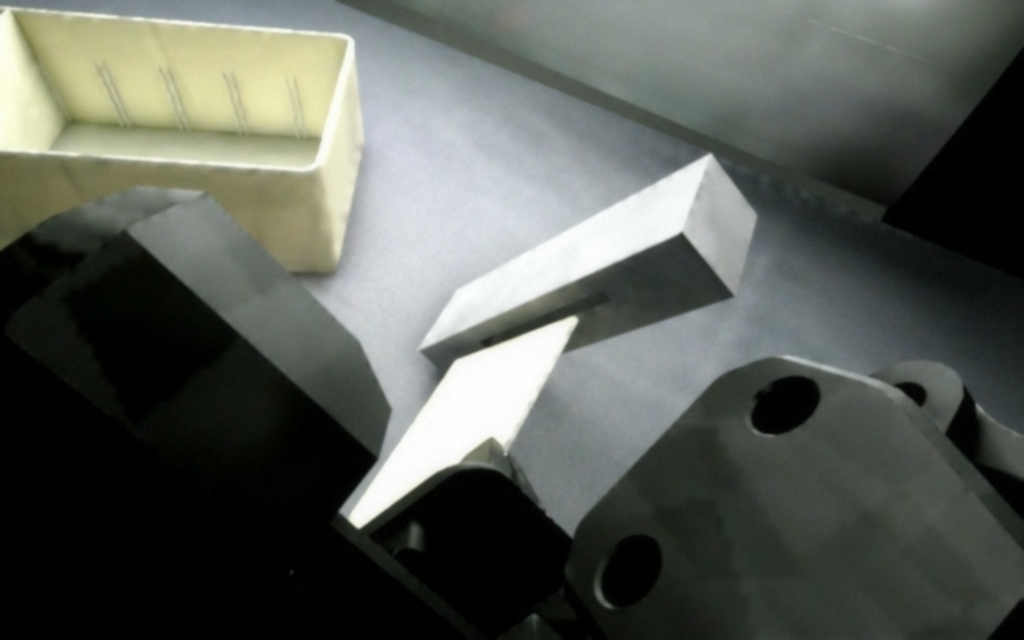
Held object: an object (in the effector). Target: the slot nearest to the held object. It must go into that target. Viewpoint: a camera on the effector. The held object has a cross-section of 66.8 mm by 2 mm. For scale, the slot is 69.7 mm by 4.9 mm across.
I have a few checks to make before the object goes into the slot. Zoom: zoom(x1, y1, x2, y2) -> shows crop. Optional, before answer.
zoom(390, 230, 700, 540)
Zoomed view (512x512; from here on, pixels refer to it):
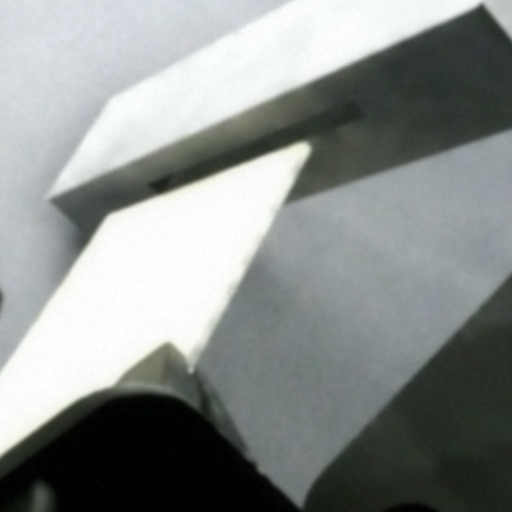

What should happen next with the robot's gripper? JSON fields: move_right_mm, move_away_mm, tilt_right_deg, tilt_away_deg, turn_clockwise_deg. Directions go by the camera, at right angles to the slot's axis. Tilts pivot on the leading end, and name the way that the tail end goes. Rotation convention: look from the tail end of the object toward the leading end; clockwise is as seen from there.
{"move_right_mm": 5.6, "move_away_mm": -3.1, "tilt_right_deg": 2, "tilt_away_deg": 2, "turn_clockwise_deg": -1}

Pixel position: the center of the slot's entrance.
[245, 153]

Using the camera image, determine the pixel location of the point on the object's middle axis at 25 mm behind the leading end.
[149, 267]

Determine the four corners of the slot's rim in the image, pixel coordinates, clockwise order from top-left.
[147, 184], [352, 99], [367, 116], [160, 197]

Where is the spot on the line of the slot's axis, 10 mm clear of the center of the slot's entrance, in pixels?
[228, 185]

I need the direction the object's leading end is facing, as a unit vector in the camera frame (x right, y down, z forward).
[0.42, -0.66, 0.62]

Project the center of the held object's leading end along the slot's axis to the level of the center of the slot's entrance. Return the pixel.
[220, 149]
